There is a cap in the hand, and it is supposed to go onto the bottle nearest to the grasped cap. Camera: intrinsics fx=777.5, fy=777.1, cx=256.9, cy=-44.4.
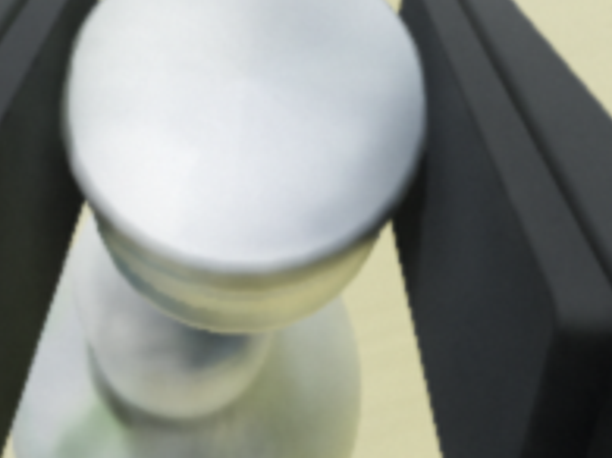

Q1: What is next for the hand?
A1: Tilt the cap's top 4.6° further from the camera, pivoting on its bottom. Shift the cap 6.9 mm to the left and 0.9 mm further from the camera. Then slide it straight on.
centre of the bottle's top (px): (179, 264)
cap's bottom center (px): (239, 178)
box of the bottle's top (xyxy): [72, 165, 283, 381]
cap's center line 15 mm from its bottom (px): (244, 117)
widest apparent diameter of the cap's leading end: 289 px
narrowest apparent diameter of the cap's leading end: 283 px
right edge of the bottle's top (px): (285, 260)
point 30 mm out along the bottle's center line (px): (169, 161)
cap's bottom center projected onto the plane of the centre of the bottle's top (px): (233, 269)
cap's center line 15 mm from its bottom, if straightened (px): (245, 104)
